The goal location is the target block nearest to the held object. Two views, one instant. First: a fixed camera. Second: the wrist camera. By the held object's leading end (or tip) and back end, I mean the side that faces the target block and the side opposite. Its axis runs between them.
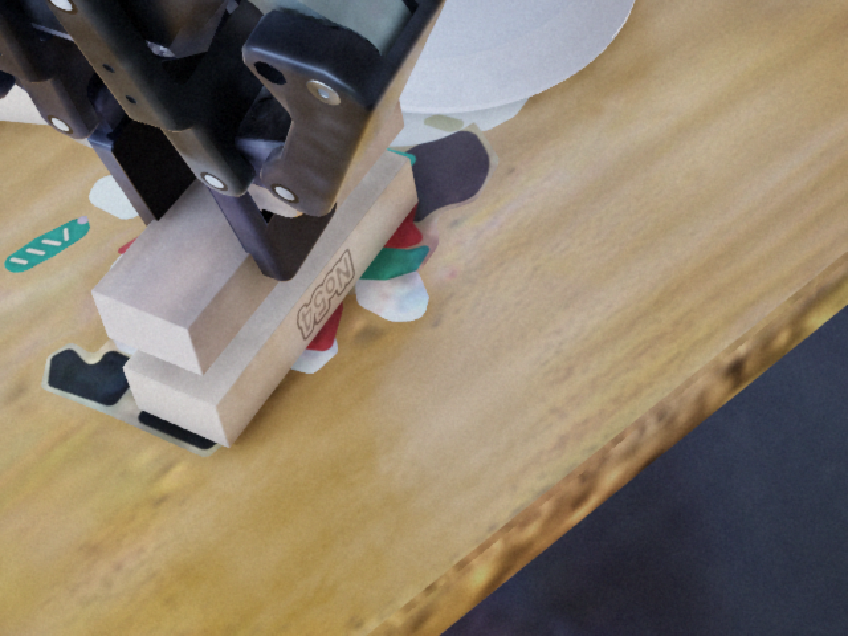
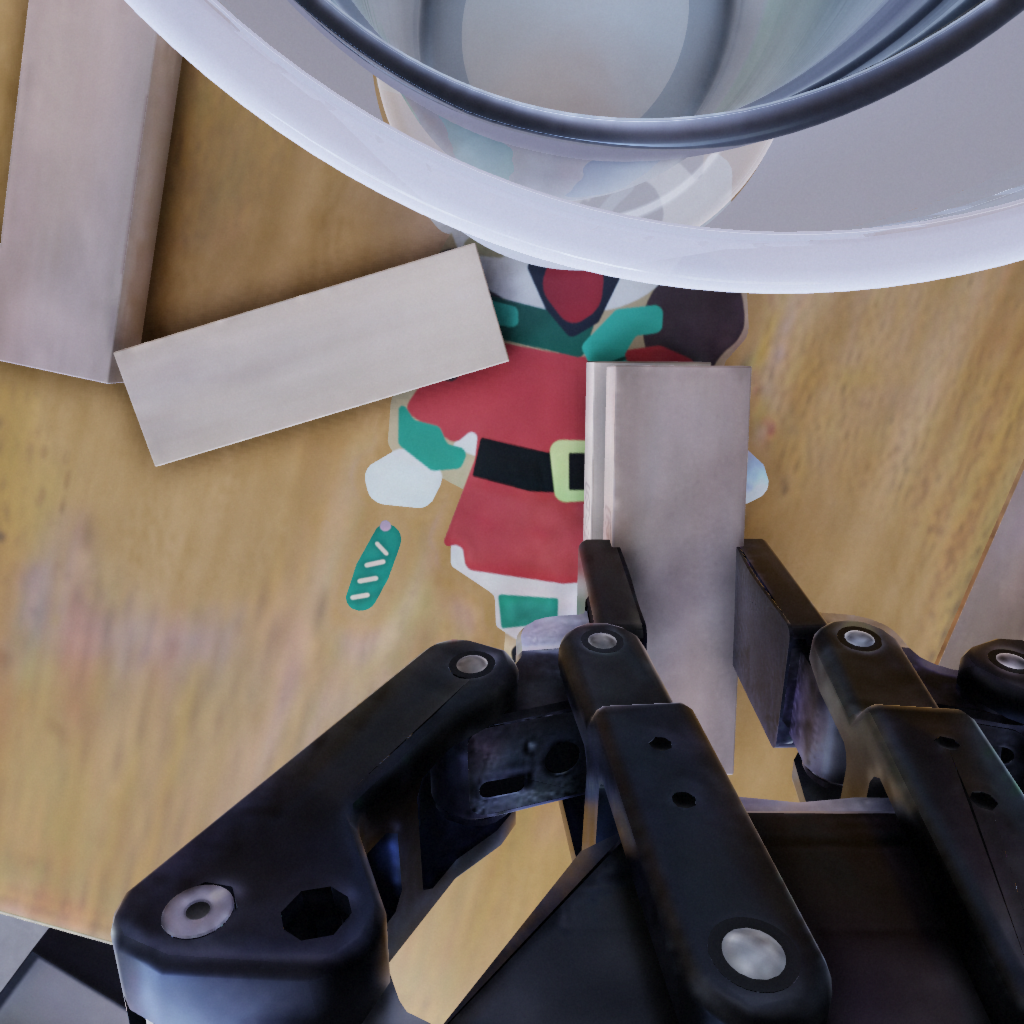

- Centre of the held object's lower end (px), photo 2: [663, 561]
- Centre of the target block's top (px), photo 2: [647, 544]
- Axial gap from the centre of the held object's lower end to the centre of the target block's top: 11.5 mm
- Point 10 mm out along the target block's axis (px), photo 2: [656, 554]
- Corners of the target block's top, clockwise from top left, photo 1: [319, 124], [412, 157], [215, 409], [119, 367]

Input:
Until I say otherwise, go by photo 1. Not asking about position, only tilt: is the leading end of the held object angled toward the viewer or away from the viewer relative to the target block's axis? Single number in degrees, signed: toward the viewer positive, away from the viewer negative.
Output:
1

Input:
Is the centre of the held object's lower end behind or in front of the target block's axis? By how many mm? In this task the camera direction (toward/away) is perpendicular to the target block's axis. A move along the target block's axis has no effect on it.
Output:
In front, 1.6 mm

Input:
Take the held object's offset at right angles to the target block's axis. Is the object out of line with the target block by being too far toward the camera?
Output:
Yes
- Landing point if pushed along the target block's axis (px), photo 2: [652, 549]
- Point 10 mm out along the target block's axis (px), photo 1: [261, 228]
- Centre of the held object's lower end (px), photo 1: [261, 228]
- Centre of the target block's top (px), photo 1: [270, 259]
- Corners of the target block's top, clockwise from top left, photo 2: [592, 359], [713, 360], [697, 715], [584, 715]
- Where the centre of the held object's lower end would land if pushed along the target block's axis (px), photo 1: [271, 264]
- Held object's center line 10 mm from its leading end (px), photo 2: [672, 572]

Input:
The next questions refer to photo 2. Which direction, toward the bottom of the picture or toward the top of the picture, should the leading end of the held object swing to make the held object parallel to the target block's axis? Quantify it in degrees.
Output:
Up, 1 degree
